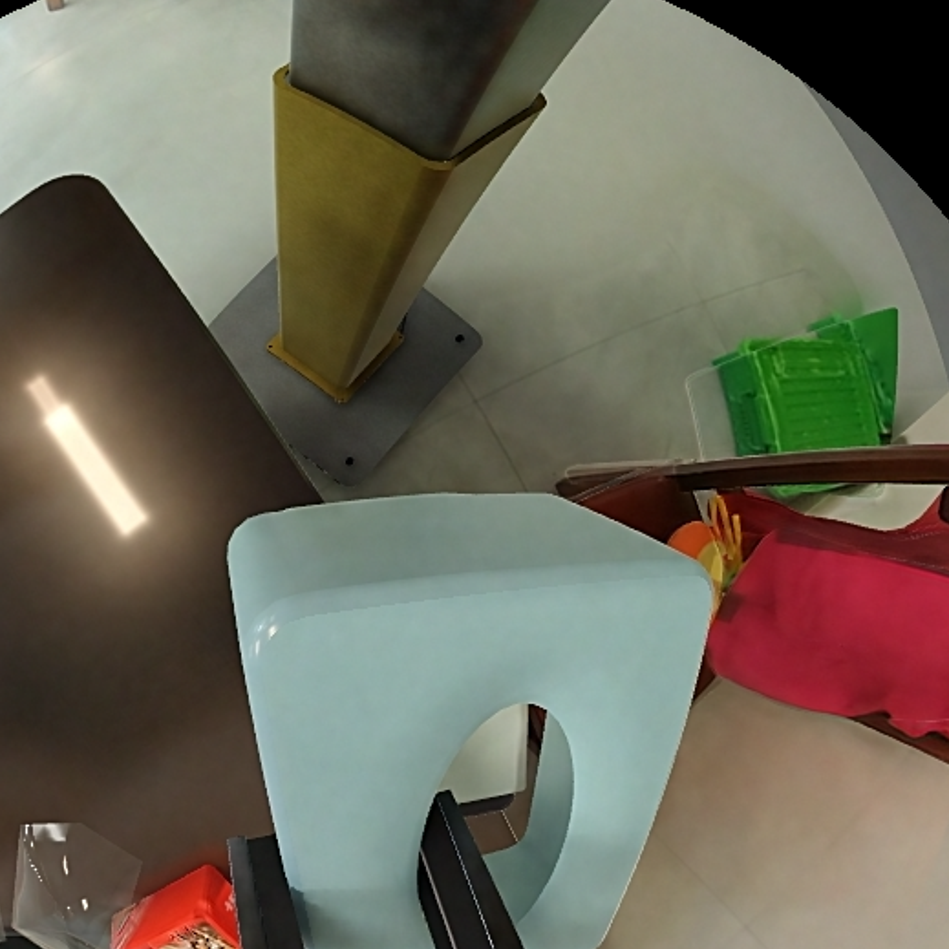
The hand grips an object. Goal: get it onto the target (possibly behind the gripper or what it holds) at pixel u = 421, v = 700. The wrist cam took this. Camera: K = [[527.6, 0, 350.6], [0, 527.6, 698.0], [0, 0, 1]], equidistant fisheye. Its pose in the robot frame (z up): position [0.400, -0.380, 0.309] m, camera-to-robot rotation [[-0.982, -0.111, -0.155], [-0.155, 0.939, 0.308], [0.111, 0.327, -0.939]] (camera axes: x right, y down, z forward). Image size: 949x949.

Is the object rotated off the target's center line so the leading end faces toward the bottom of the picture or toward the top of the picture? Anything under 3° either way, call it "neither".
Up

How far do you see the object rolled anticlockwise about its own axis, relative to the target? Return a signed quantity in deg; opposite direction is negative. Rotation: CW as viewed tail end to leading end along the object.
-0.9

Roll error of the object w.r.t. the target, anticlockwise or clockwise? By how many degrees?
0.9° clockwise

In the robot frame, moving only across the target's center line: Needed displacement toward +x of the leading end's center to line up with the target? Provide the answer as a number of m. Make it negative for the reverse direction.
-0.0053

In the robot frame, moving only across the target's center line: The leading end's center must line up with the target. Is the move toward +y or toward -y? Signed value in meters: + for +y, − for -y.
-0.0038

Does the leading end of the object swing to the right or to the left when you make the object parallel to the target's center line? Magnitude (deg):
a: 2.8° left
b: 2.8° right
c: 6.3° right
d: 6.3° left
c

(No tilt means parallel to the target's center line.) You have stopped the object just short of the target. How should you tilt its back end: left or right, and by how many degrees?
Left, 6.3°

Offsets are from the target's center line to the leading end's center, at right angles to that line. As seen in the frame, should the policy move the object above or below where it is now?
Above

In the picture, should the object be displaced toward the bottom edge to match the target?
No

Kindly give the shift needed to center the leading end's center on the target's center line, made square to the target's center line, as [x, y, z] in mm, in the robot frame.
[-5.3, -3.8, 0.0]

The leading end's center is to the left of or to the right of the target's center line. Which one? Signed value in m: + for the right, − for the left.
-0.0058

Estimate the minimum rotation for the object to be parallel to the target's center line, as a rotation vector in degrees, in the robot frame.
[8, 8, 0]

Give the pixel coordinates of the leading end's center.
(418, 726)

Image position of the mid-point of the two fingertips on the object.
(341, 833)

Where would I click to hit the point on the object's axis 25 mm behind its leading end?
(443, 767)

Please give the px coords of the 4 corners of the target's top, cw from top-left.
(285, 585), (526, 559), (527, 791), (322, 828)

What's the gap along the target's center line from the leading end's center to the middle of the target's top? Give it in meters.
0.0194 m

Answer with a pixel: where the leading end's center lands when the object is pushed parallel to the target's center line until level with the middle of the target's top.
(407, 708)

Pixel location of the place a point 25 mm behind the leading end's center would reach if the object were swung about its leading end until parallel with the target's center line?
(436, 756)
